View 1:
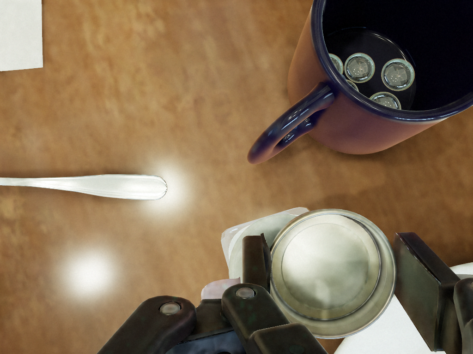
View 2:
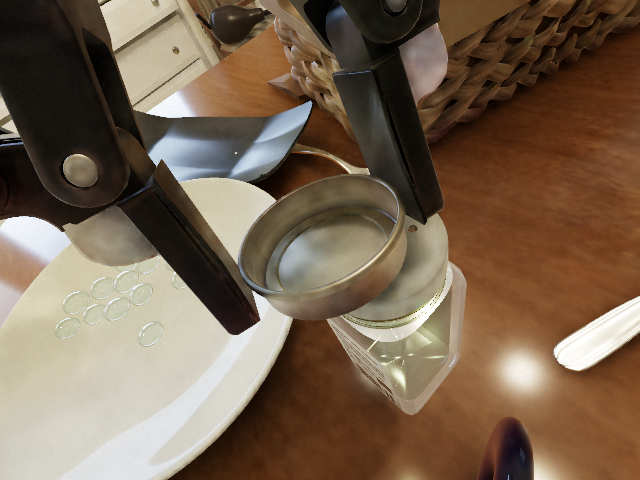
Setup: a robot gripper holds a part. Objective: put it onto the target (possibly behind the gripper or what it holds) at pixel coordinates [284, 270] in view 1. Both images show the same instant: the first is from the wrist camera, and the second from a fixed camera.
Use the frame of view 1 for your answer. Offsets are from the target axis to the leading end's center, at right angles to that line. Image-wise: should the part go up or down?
Down

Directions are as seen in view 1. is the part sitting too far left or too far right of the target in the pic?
too far right

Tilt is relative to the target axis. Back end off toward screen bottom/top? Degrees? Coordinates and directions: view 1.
Toward screen bottom, 11°

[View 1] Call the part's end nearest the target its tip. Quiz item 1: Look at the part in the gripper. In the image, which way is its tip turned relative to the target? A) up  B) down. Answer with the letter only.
A

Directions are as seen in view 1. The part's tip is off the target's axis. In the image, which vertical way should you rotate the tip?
Down
